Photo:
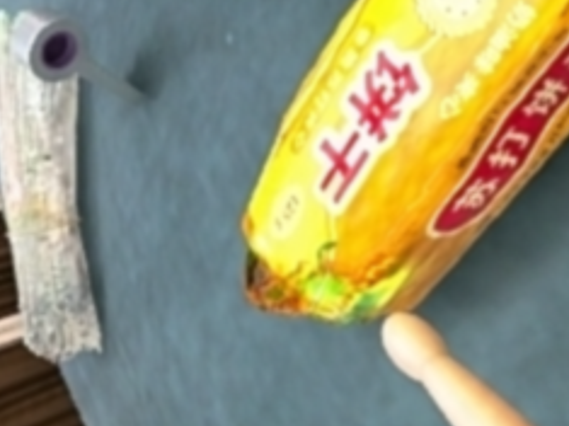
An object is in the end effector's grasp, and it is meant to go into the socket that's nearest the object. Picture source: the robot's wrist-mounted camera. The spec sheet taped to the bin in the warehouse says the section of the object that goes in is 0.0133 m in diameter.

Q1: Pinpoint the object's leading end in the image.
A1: (389, 319)
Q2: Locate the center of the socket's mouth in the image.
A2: (59, 51)
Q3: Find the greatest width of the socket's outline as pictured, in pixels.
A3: 36 px
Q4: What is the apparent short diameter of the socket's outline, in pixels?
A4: 29 px
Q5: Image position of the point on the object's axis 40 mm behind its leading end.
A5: (487, 424)
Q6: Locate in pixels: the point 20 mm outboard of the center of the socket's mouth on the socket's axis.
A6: (72, 60)
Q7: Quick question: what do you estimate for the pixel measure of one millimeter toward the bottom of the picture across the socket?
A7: 1.7
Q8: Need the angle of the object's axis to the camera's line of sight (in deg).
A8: 58°
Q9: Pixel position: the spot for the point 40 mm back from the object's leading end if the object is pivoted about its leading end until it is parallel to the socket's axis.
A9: (507, 411)
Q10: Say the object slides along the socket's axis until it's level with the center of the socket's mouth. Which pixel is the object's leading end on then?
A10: (57, 61)
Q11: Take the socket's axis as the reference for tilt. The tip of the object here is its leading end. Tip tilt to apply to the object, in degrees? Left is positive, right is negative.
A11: +11°
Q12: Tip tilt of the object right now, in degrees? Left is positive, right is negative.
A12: -11°
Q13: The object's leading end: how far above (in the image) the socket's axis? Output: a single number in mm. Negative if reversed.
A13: -5.1
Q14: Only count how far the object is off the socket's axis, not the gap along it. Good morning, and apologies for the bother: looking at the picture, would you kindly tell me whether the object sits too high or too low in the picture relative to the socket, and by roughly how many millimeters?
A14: Too low, by 5.1 mm
